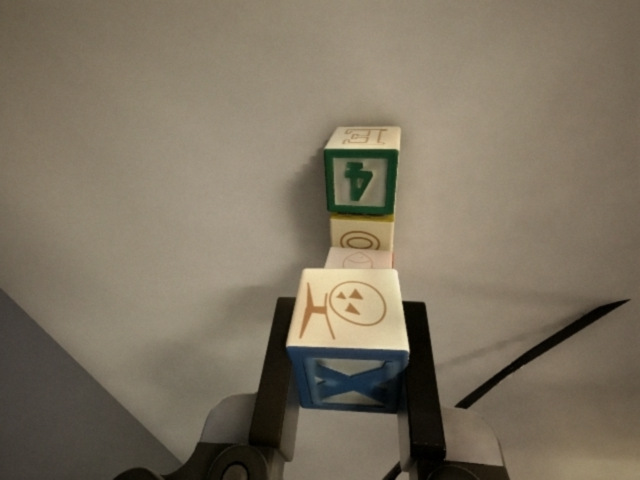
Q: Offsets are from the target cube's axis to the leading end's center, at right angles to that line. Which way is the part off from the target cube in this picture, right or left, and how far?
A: Right, 1.0 mm

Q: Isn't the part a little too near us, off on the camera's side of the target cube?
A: Yes

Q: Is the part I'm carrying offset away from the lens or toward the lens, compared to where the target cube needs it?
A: It's offset toward the lens.

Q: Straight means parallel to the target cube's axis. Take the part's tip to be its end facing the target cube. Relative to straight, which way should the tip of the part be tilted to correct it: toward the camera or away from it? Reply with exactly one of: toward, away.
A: toward

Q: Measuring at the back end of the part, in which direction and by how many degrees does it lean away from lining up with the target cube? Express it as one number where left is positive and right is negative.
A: -6°

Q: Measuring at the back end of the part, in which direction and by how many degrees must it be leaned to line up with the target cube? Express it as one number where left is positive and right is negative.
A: +6°

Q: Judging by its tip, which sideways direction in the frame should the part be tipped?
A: Right

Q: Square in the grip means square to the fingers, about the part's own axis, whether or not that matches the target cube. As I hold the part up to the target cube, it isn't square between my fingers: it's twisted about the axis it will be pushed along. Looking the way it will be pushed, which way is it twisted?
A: Counterclockwise

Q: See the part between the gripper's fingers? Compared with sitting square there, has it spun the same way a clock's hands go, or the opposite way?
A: It has spun the opposite way to a clock's hands, by 2°.

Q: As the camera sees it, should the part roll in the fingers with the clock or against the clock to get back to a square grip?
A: with the clock
